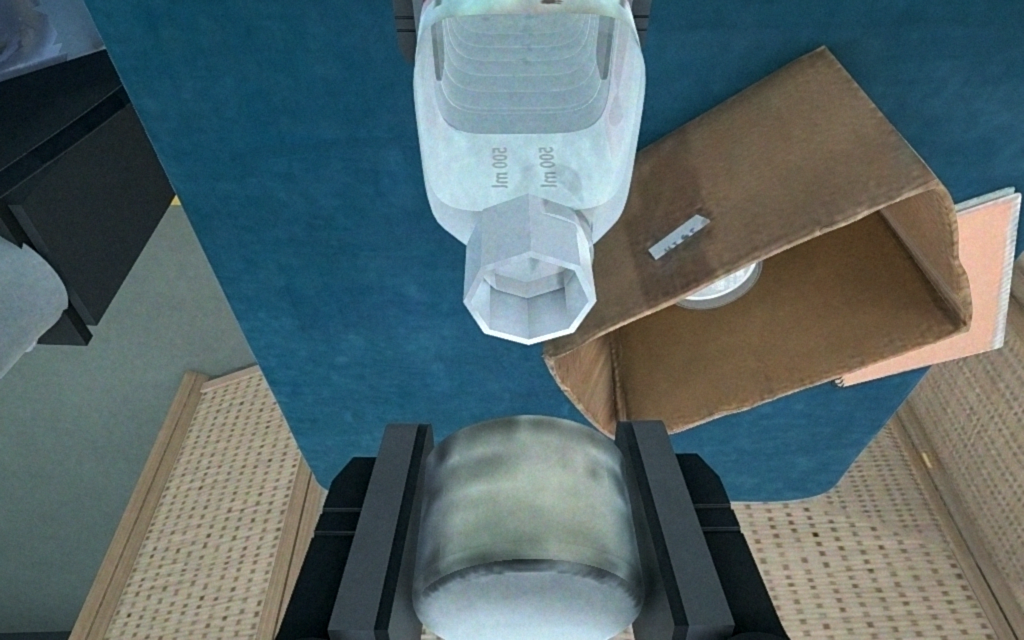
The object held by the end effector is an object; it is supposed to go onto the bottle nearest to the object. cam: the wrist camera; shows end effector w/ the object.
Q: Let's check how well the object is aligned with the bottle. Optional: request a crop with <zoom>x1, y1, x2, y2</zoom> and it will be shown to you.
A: <zoom>170, 60, 750, 640</zoom>
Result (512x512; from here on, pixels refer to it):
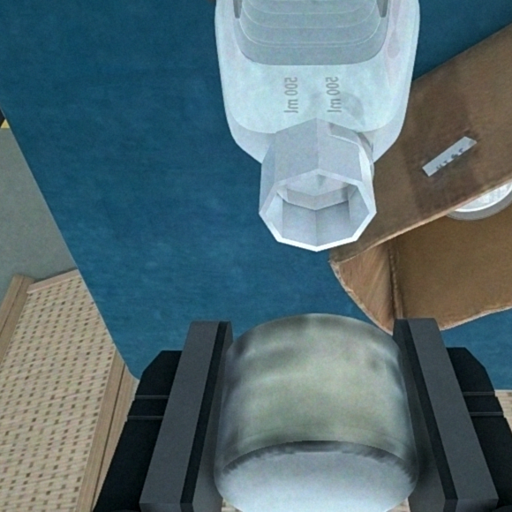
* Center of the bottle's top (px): (317, 213)
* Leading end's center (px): (313, 369)
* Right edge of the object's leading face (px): (403, 366)
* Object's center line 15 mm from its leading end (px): (315, 450)
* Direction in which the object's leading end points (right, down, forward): [-0.01, -0.68, 0.74]
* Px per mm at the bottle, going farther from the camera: 3.1
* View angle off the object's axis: 57°
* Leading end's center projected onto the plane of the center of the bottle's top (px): (308, 218)
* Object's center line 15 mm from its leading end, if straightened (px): (315, 453)
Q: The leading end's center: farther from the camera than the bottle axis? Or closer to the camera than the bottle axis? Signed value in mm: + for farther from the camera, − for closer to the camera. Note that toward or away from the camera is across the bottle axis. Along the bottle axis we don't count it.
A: +1.5
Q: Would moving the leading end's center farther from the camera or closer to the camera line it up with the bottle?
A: Closer
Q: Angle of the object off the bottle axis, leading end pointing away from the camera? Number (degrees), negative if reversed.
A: +5
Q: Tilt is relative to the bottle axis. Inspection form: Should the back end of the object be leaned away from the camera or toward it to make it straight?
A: The back end should be leaned 5° away from the camera.
